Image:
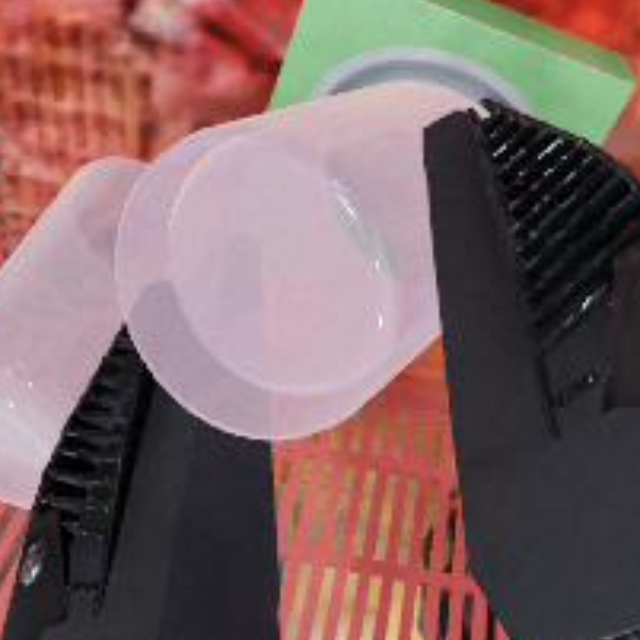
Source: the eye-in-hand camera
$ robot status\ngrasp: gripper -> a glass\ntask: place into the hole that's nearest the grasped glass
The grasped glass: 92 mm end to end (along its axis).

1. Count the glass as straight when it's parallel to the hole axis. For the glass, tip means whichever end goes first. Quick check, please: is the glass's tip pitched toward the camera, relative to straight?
No
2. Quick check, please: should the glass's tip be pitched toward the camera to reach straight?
Yes
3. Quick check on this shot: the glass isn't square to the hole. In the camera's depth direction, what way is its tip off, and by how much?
Away from the camera, 23.9°
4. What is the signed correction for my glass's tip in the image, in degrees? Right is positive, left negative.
-17.2°
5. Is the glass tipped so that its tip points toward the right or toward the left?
Its tip points toward the right.
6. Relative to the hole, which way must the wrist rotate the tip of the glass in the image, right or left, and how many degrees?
Left, 17.2 degrees
